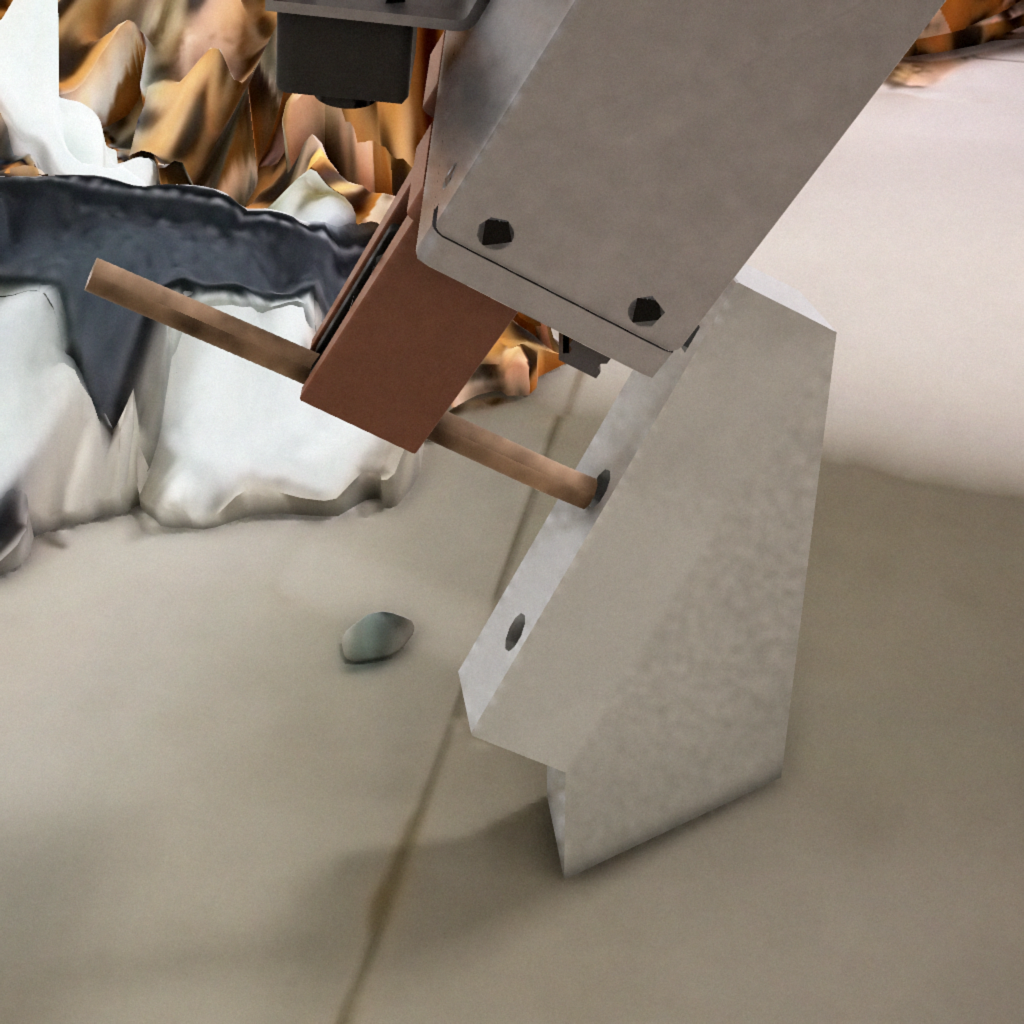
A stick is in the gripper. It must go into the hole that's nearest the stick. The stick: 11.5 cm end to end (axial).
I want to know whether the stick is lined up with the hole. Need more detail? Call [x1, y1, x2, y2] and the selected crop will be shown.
[480, 390, 660, 570]
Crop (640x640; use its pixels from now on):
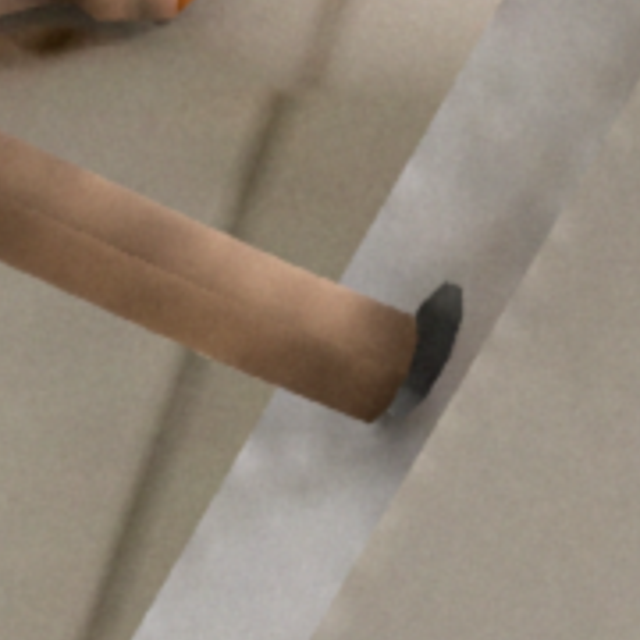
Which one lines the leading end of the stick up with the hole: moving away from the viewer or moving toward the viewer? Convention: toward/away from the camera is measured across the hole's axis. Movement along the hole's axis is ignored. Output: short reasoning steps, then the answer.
Leading end at [389, 369], hole at [424, 348]
Gap along the axis ≈ 1.0 mm
Pushed straight in, it lands at [403, 376]
Its miss has a component of 8.4 px away from the viewer
Scale that way ≈ 5.53 px/mm
Offset = 8.4 / 5.53 = 1.5 mm
Answer: Toward
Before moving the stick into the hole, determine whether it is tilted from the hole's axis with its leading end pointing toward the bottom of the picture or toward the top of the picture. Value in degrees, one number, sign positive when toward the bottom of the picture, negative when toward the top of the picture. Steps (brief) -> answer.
Leading end at [389, 369]
20 mm back along its center line: [101, 243]
If it were straight, that would be at [105, 241]
The difference has a component of 3.2 px toward the bottom of the picture
At about 16.54 px/mm, that's 3.2 / 16.54 = 0.2 mm
Its tail end leans asin(0.2 / 20) = 1° that way, so its leading end points toward the top of the picture
Answer: -1
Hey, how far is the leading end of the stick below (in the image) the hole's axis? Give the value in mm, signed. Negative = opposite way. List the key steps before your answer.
Leading end at [389, 369], hole at [424, 348]
Gap along the axis ≈ 1.0 mm
Pushed straight in, it lands at [403, 376]
Its miss has a component of 33.7 px toward the bottom of the picture
Scale that way ≈ 16.31 px/mm
Offset = 33.7 / 16.31 = 2.1 mm
Answer: 2.1
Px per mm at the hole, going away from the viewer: 5.5
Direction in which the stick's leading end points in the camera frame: [0.88, 0.38, 0.28]
